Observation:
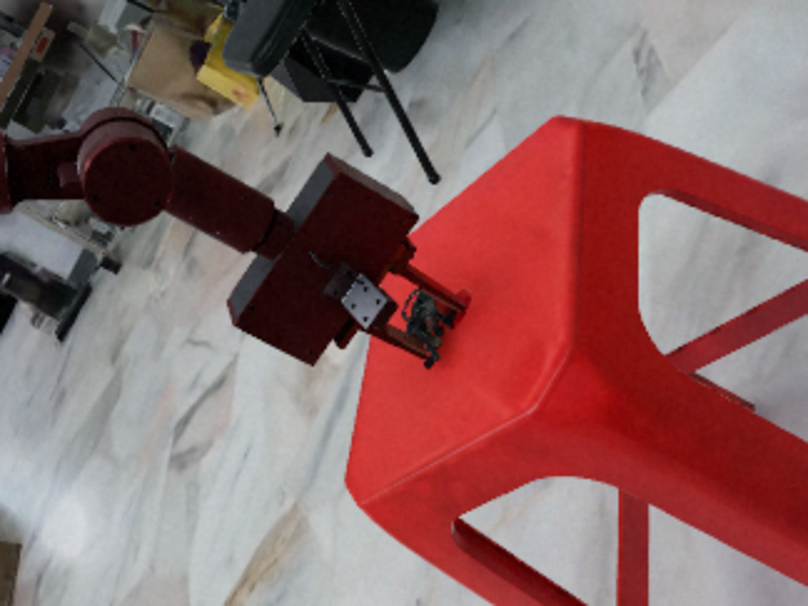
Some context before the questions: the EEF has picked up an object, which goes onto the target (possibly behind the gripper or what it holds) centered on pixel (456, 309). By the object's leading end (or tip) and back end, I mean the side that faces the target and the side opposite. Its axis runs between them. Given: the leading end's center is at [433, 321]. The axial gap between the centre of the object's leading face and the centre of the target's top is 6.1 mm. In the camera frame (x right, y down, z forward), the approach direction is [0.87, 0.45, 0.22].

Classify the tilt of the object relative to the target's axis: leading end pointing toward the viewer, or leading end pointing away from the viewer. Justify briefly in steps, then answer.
If it were straight, the object would be seen about 65° from end-on
It's seen about 62° from end-on
Its back end leans 65 - 62 = 3° toward the viewer, so its leading end points away from the viewer
So: away
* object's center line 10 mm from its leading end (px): [423, 315]
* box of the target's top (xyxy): [335, 91, 581, 518]
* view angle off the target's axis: 65°
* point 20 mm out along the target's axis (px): [434, 298]
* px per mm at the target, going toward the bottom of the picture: 1.3
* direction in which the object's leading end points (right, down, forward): [0.84, 0.47, 0.27]
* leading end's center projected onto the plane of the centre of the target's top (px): [439, 324]
